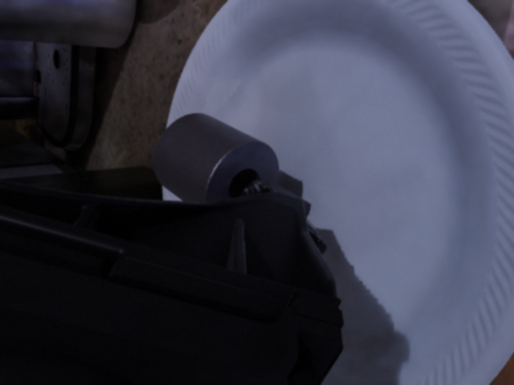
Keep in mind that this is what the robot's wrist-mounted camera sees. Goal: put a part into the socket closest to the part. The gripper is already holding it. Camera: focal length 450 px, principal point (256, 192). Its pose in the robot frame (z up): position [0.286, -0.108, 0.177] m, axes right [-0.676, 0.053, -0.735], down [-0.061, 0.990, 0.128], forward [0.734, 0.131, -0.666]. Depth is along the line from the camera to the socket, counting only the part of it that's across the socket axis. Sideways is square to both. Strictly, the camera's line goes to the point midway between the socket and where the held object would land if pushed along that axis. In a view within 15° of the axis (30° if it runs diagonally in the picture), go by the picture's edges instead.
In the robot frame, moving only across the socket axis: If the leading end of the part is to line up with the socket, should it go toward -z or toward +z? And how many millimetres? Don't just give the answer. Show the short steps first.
Move toward the bottom of the picture ≈ -0.2 mm, along [0.30, 0.82, 0.50]
Move away from the viewer ≈ 0.1 mm, along [0.17, 0.47, -0.87]
z: -0.2 × 0.5 + 0.1 × -0.87 = -0.2 mm
Answer: 0.2 mm -z
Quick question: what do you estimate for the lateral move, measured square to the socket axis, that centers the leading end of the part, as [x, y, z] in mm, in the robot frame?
[-0.1, -0.2, -0.2]
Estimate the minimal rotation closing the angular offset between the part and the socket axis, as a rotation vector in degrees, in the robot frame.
[-1, -3, 13]
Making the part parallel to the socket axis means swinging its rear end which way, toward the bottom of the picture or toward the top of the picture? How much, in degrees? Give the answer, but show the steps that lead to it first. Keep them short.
Leading end at (253, 193)
10 mm back along its center line: (267, 208)
If it were straight, that would be at (270, 203)
The difference has a component of 5.8 px toward the bottom of the picture
At about 2.53 px/mm, that's 5.8 / 2.53 = 2.3 mm
Its rear end leans asin(2.3 / 10) = 13° that way, so its leading end points toward the top of the picture
Answer: 13° up
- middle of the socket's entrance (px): (244, 186)
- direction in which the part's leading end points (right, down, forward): [-0.55, -0.60, 0.58]
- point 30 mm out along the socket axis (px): (295, 217)
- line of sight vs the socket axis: 48°
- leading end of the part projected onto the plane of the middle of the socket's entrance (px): (244, 187)
